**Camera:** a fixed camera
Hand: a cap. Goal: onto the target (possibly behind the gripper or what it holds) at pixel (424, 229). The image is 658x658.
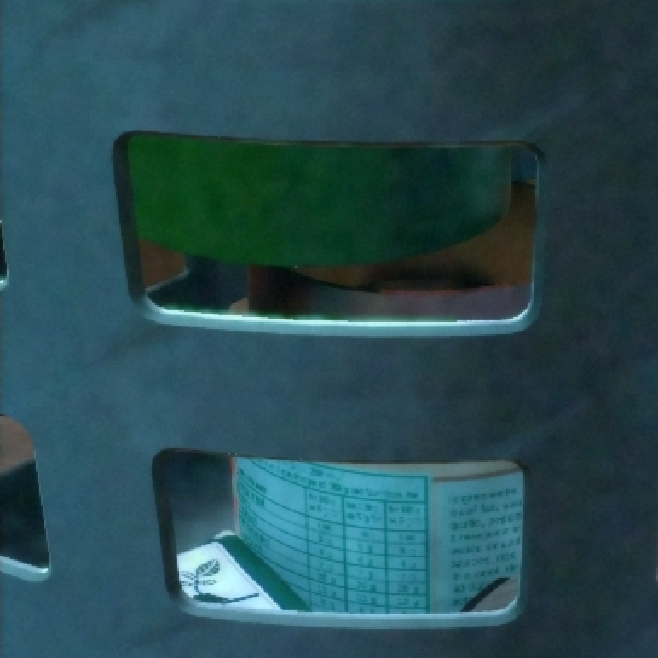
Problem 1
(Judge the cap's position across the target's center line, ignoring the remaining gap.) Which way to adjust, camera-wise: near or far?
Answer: Near.
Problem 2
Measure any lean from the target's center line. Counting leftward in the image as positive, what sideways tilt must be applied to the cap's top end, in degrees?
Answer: 1.7°
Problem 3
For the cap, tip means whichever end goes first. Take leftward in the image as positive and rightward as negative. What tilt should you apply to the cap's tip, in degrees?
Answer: -1.7°
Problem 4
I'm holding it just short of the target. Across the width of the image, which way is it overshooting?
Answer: To the left.
